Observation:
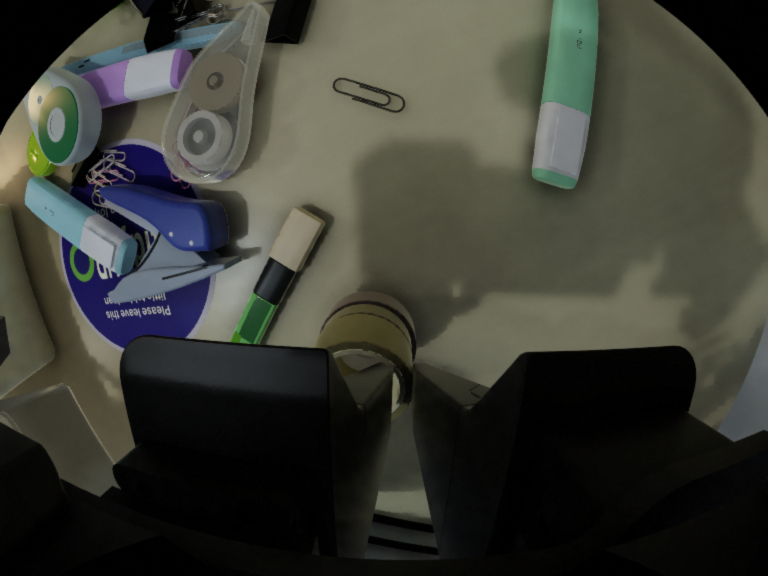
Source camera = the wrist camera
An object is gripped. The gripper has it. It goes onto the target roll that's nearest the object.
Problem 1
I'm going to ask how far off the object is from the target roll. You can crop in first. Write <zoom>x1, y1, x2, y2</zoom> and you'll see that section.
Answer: <zoom>280, 230, 530, 480</zoom>
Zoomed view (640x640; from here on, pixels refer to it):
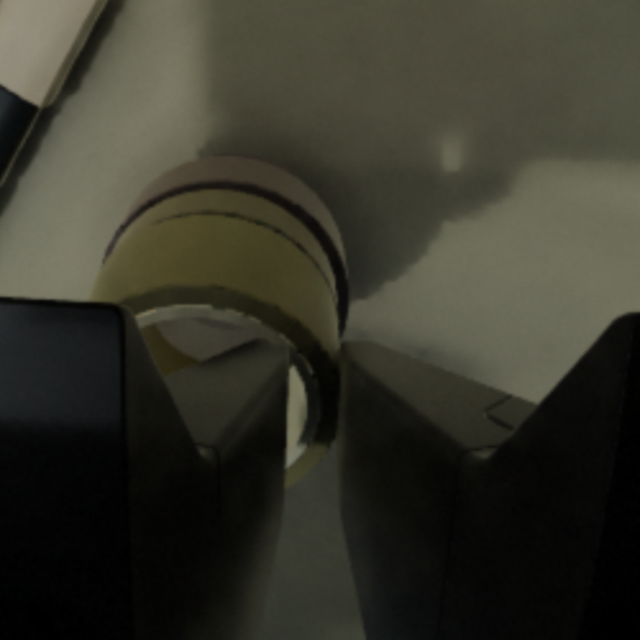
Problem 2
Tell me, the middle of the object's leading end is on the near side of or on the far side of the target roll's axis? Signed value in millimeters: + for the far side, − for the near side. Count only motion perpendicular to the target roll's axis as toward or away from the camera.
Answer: -8.0
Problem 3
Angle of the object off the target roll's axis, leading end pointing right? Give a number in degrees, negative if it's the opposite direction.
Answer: -1
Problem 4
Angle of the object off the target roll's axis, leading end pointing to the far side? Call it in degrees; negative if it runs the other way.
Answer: -7
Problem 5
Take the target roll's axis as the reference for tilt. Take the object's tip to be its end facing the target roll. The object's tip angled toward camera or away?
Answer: toward
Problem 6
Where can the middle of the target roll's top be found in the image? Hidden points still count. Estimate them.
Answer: (213, 330)
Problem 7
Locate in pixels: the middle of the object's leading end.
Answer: (211, 325)
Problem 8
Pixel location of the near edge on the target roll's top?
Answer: (235, 213)
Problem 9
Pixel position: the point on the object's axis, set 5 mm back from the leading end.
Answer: (208, 346)
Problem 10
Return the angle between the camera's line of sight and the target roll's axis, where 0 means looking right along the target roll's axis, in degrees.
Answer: 27°
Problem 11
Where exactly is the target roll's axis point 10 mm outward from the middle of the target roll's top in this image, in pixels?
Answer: (207, 362)
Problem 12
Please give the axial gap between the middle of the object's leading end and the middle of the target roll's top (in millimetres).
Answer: 14.5 mm
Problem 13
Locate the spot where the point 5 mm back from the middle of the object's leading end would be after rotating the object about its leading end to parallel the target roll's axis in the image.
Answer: (208, 342)
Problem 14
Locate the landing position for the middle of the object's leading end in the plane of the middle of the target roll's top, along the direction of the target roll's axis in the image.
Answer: (219, 282)
